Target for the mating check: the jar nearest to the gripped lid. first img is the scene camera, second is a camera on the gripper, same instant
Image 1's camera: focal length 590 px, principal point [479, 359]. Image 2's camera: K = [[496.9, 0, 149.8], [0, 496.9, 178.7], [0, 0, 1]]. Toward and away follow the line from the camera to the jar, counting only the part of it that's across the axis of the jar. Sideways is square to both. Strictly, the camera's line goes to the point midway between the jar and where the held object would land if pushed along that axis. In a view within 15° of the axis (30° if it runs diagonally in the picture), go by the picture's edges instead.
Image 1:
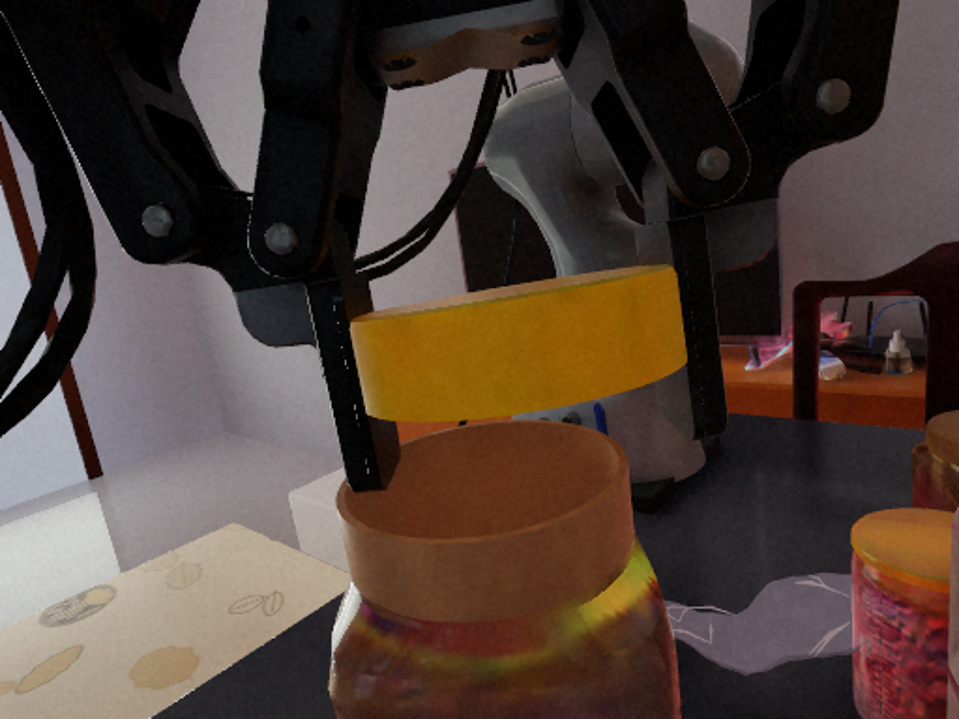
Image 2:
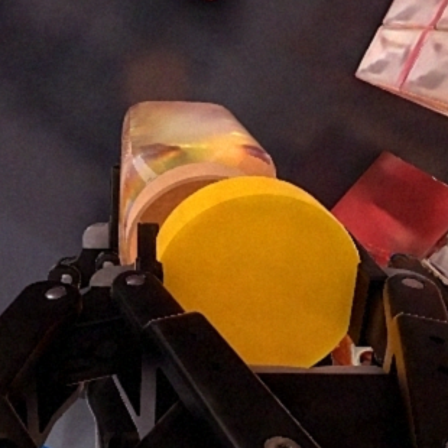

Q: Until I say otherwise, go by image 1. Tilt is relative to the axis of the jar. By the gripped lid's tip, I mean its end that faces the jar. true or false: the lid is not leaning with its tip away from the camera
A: true
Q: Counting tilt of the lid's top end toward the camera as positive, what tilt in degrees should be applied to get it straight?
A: 3.7°
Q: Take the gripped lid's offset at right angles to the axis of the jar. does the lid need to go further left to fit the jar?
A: yes
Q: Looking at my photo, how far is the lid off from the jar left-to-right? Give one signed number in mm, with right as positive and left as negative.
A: +9.9 mm
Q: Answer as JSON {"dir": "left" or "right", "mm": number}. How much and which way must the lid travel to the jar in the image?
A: {"dir": "left", "mm": 9.9}
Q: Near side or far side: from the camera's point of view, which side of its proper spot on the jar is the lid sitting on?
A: Far side
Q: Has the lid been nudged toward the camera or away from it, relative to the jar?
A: Away from it
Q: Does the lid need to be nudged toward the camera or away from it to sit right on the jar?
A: Toward it
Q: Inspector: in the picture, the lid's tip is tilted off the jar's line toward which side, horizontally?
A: Right
